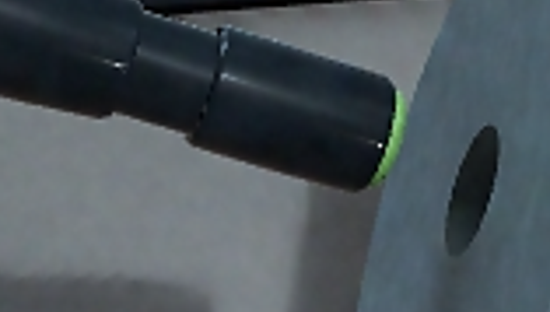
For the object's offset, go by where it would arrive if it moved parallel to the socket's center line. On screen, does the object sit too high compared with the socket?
Yes
